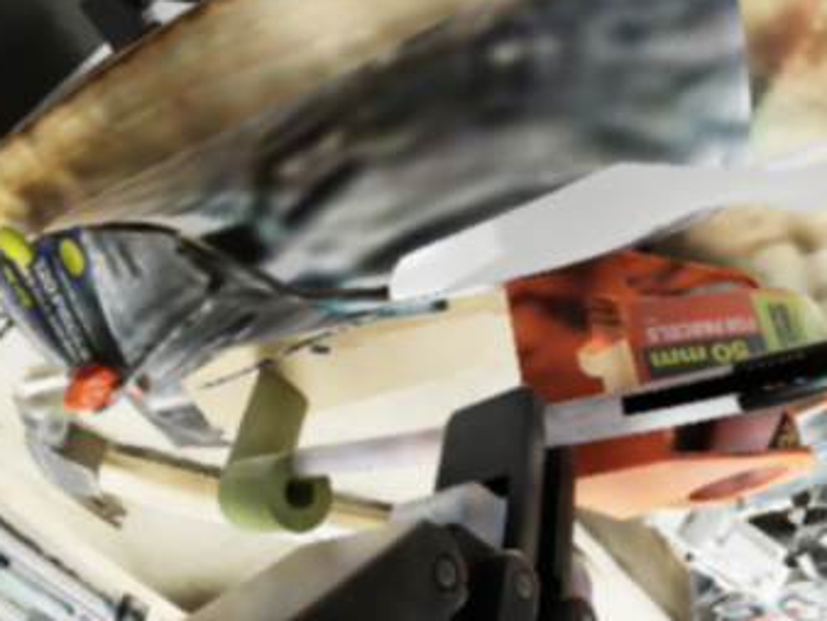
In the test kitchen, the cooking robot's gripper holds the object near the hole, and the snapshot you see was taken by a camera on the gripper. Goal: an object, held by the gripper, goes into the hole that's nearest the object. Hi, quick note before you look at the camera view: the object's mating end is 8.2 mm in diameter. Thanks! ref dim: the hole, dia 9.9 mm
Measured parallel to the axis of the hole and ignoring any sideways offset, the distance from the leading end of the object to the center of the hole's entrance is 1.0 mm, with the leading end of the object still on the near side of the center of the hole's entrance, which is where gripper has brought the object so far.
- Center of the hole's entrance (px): [299, 492]
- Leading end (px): [303, 462]
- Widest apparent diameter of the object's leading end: 29 px
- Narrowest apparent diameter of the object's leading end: 24 px
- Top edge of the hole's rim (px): [298, 475]
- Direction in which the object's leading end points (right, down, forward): [-0.67, 0.30, 0.68]
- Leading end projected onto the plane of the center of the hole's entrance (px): [300, 462]

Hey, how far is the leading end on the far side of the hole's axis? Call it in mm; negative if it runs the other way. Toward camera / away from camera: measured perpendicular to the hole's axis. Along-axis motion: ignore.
1.4

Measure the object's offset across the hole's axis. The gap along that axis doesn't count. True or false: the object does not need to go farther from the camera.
True

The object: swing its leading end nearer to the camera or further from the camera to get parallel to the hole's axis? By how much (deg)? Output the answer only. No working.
1° further

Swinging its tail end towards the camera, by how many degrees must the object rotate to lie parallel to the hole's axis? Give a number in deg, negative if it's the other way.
1
